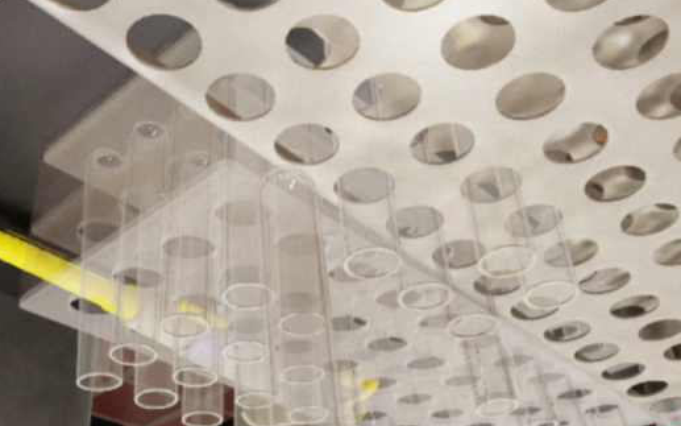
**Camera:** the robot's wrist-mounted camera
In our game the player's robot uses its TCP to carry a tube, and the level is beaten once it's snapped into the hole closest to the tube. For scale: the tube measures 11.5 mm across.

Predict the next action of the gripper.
Tilt the tube's back end 2.2° left, pivoting on its leading end. Move the tube 4.6 mm right and 3.2 mm away from the camera. Then slide it straight in.
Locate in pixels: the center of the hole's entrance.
(306, 145)
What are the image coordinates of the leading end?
(283, 172)
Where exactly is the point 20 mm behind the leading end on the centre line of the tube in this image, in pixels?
(292, 263)
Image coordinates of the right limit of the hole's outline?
(339, 143)
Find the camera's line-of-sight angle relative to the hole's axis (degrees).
50.0
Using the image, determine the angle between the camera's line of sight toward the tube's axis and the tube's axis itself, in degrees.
51.9
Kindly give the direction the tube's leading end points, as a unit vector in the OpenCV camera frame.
[-0.08, -0.81, 0.58]
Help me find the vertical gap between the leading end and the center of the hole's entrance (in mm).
8.9
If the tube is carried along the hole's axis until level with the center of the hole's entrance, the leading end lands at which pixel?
(282, 135)
